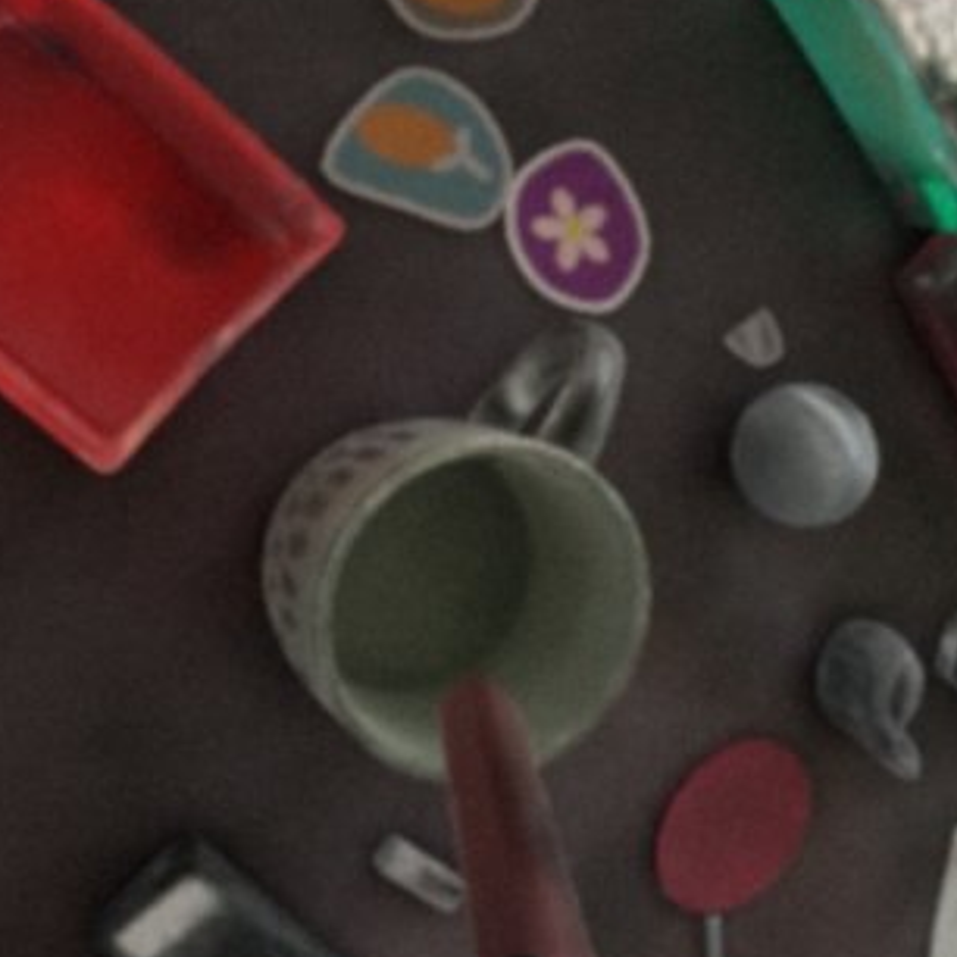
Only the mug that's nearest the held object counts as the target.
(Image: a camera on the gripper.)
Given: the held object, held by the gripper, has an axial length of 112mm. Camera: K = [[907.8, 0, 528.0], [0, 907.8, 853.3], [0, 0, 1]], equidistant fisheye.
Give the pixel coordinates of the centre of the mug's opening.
(493, 617)
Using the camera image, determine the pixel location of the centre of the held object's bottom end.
(478, 710)
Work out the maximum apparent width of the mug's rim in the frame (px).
332 px
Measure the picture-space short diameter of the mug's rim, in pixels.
297 px
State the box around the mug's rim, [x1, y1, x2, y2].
[329, 451, 638, 770]
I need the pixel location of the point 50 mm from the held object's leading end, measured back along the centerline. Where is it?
(508, 843)
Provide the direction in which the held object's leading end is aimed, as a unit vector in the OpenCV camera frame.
[-0.16, -0.61, 0.77]
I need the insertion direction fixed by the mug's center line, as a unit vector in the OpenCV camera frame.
[-0.40, -0.46, 0.79]
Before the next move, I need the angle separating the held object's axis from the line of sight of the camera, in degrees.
30 degrees
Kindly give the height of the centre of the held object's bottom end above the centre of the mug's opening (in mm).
33.9 mm
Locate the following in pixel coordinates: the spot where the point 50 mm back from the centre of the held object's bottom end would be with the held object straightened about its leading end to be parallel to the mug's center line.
(576, 800)
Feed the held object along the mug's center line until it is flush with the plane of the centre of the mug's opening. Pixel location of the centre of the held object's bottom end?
(432, 669)
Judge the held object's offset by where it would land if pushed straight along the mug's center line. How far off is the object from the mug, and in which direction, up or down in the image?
11.8 mm down
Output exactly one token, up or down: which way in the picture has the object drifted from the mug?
down
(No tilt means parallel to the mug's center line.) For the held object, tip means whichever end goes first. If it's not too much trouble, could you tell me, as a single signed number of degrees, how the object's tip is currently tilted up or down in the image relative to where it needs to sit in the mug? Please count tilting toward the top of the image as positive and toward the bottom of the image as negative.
+8°
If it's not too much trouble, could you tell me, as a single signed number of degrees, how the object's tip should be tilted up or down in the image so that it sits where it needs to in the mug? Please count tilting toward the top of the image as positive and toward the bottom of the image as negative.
-8°
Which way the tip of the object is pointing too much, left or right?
It points too much to the right.
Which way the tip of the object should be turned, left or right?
It should be turned to the left.
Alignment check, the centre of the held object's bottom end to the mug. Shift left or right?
Right
